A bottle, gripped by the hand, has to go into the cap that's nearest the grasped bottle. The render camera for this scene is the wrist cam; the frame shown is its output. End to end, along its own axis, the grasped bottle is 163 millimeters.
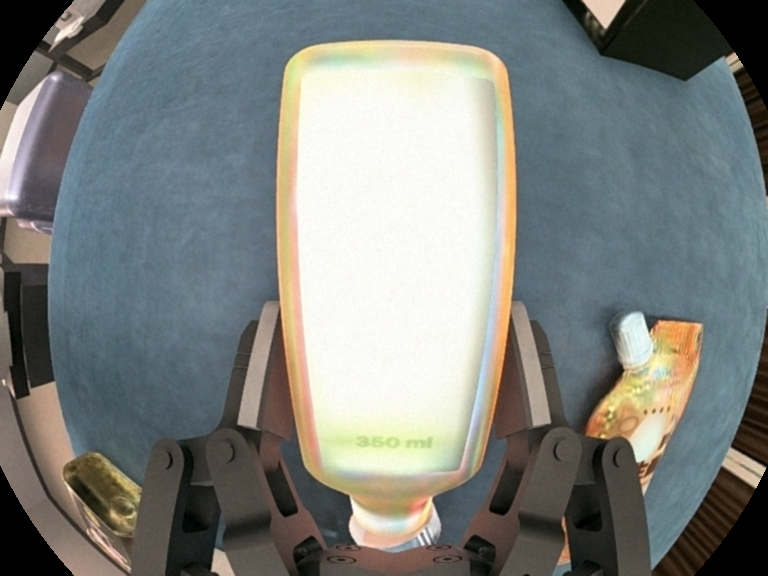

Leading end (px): [390, 506]
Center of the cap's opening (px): [390, 515]
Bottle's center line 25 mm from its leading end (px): [392, 471]
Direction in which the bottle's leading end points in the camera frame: [0.00, 0.98, 0.20]
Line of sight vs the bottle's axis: 36°
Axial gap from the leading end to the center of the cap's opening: 7.5 mm
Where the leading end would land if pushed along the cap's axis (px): [395, 516]
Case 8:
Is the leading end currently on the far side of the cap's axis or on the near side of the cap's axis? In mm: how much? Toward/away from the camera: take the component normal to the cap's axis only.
2.4 mm to the near side
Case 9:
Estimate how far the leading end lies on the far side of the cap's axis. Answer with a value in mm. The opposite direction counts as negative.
-2.4
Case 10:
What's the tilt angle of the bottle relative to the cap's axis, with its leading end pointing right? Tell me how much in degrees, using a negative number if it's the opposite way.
-14
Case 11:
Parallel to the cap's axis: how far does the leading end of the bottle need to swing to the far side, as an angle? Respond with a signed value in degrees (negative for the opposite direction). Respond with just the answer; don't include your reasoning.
-15
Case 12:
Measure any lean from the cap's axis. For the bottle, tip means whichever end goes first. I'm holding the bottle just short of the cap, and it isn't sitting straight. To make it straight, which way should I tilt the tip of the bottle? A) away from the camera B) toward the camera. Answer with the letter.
B
